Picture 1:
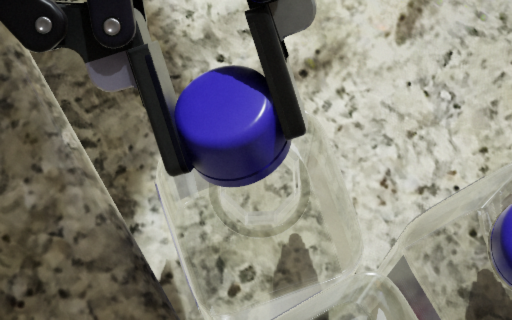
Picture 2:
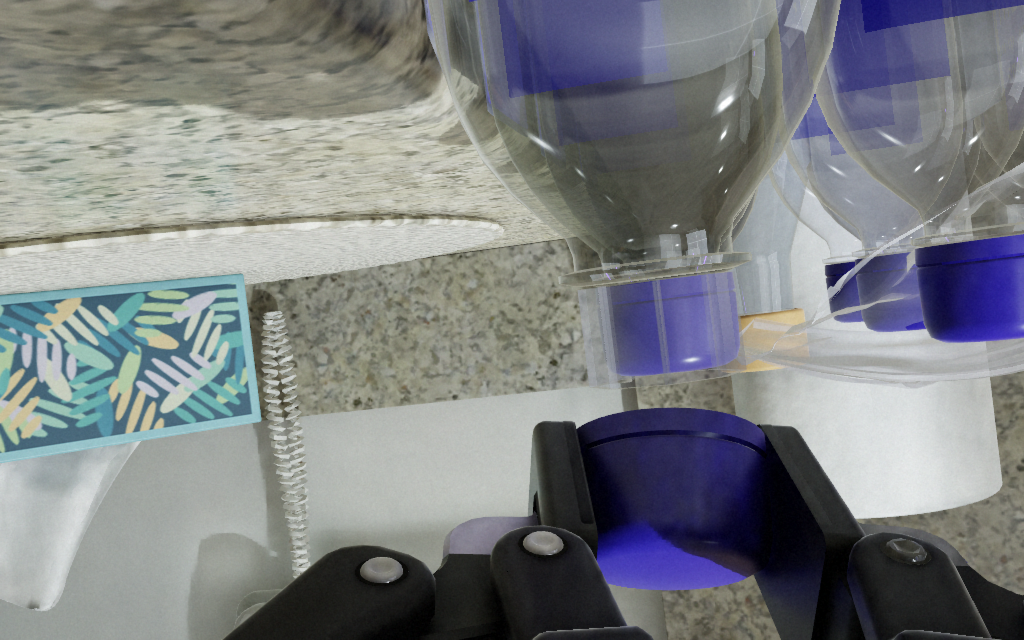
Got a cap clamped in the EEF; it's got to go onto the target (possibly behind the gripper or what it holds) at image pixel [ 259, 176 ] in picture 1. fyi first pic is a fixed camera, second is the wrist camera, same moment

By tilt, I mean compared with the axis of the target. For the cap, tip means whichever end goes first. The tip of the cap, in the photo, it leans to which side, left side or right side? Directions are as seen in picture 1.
right
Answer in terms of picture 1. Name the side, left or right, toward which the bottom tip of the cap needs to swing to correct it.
left
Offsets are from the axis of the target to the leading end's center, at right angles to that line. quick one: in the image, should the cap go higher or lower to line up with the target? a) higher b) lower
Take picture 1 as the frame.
b
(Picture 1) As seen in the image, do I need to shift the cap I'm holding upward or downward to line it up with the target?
downward
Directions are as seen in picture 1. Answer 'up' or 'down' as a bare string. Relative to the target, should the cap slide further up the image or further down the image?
down
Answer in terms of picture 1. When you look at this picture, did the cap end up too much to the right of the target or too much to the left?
left
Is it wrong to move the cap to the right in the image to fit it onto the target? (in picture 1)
No
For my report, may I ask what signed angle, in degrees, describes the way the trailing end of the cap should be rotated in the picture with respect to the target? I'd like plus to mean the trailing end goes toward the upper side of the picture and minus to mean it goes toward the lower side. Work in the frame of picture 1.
-23°
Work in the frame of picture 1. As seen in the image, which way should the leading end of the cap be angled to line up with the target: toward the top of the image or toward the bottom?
top
